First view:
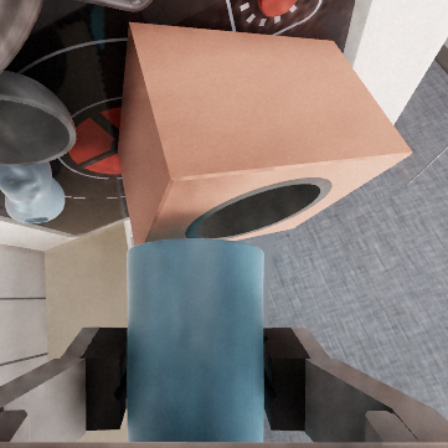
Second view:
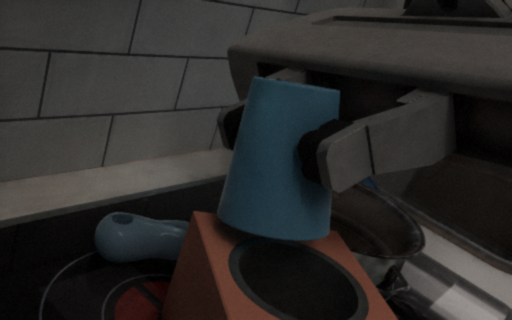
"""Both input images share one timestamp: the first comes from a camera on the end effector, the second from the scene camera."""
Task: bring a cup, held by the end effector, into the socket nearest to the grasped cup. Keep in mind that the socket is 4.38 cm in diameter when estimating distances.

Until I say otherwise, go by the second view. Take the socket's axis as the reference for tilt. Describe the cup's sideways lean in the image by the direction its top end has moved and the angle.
Left, 11°
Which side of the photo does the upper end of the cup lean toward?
The left.
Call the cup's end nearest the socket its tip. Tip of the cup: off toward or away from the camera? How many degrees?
Toward, 10°
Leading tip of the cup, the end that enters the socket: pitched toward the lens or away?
Toward the lens
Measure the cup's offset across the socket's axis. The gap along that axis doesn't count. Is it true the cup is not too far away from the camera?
No
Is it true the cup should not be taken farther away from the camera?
Yes
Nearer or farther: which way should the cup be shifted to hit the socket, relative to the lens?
Nearer
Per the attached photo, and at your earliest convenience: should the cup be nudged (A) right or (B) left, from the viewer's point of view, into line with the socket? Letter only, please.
A
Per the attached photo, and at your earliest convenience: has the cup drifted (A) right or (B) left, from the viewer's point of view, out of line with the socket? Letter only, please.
B
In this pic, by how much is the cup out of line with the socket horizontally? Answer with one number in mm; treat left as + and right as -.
+16 mm
